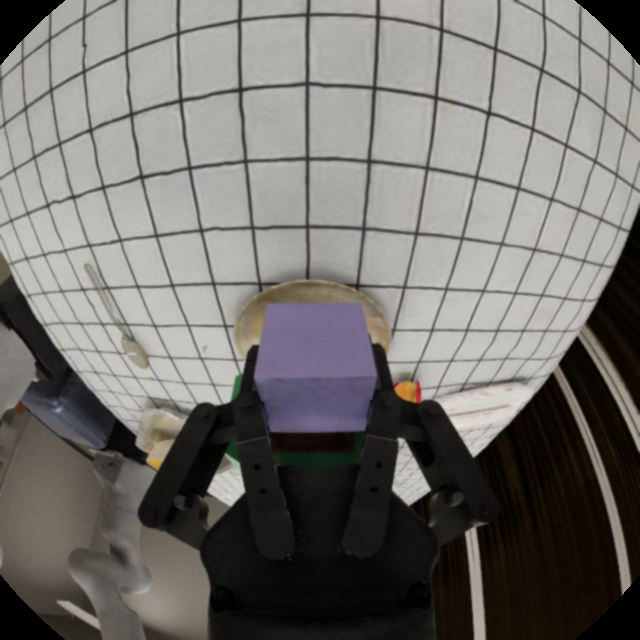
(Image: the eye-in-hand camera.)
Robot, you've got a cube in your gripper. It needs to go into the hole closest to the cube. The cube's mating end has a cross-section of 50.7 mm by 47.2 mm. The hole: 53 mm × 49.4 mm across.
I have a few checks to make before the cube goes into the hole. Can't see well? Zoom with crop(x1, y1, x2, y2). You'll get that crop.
crop(240, 280, 440, 480)
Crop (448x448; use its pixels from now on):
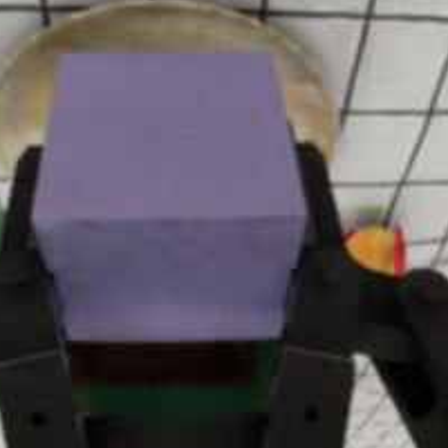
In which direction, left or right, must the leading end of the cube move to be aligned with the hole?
left
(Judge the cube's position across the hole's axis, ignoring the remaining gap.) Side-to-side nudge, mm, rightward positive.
-8.0 mm
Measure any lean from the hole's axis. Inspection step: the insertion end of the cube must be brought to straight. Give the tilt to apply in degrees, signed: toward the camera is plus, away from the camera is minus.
-2°
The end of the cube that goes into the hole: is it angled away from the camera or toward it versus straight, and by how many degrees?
Toward the camera, 2°
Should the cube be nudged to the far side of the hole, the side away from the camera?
No
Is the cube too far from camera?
Yes
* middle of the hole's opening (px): (144, 296)
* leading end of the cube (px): (173, 262)
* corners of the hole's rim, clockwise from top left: (56, 223), (234, 222), (248, 378), (38, 377)
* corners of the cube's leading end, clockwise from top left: (81, 193), (262, 191), (282, 340), (66, 343)
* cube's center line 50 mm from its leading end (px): (172, 120)
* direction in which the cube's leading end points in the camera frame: [-0.01, 0.76, 0.65]
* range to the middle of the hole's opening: 17.4 cm
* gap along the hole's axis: 14.3 mm
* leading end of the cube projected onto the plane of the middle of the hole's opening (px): (173, 289)
